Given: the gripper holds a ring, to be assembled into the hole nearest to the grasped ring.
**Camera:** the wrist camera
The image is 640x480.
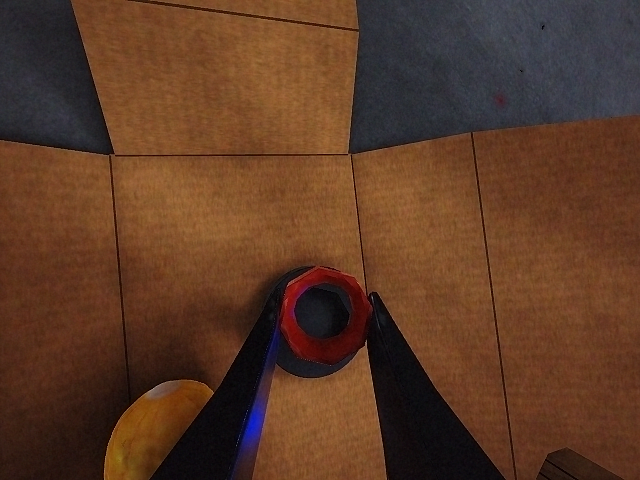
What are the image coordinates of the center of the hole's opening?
x=318, y=321
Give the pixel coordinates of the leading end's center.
x=322, y=307
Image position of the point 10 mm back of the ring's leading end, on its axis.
x=324, y=313
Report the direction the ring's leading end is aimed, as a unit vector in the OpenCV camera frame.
[-0.06, 0.04, 1.00]
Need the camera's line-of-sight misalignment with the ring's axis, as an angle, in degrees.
12
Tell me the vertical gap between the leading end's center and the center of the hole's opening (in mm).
31
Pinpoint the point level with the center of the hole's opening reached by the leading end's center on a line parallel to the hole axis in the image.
x=305, y=297
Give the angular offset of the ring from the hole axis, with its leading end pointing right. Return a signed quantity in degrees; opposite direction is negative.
+13
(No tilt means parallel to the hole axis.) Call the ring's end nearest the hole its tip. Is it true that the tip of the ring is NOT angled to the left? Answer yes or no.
yes
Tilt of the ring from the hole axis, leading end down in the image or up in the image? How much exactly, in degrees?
2° up
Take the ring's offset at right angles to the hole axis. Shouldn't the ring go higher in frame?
No
